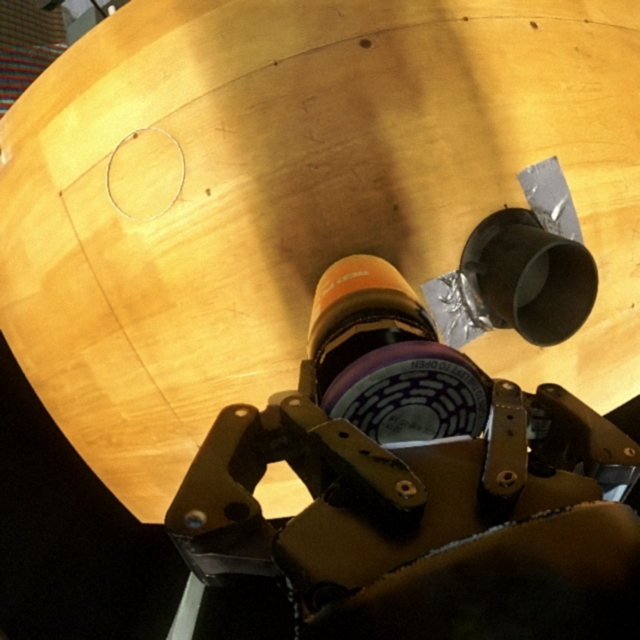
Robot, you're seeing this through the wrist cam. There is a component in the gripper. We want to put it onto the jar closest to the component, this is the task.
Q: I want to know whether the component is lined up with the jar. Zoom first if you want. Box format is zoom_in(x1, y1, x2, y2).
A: zoom_in(240, 200, 560, 520)
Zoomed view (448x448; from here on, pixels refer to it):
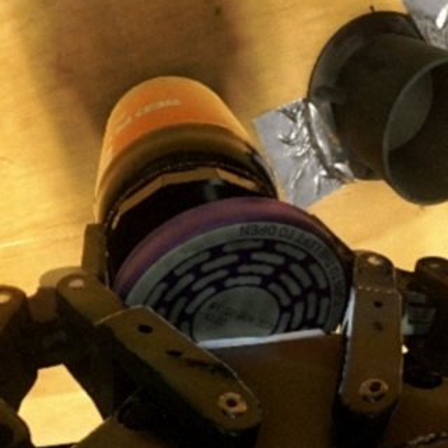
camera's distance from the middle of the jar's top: 14.4 cm
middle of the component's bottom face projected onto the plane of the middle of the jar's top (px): [219, 267]
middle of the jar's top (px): [199, 266]
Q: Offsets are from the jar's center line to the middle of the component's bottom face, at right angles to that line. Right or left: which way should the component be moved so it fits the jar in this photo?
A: left
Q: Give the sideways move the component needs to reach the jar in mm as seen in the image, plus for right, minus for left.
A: -6.0 mm
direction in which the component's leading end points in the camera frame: [-0.01, -0.37, 0.93]
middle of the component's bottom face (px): [230, 304]
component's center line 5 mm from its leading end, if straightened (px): [233, 316]
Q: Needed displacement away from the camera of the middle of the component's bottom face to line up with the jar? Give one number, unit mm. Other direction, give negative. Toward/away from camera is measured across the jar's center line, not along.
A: -2.3
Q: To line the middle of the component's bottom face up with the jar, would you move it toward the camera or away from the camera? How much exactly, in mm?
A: 2.3 mm toward
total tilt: 3°
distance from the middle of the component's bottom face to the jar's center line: 6.4 mm
